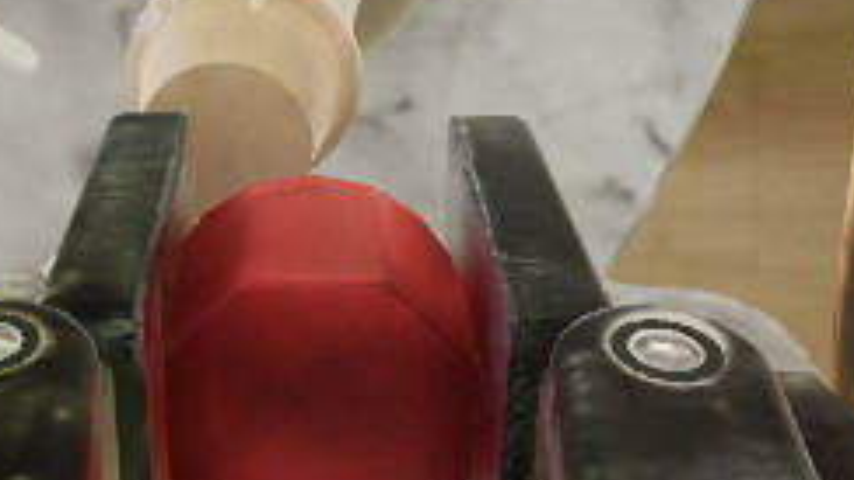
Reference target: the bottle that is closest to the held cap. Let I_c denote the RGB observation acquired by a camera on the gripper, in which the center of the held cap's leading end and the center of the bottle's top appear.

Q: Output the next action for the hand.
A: Tilt the held cap's tail end 4 deg to the left and 2 deg nearer to the camera, pivoting on its leading end. Move the held cap 10.0 mm to the left. Then guide it straight on.
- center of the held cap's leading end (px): (312, 307)
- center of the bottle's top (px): (224, 145)
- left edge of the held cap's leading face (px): (163, 286)
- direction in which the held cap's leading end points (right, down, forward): [0.04, -0.38, 0.92]
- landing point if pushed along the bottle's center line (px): (323, 166)
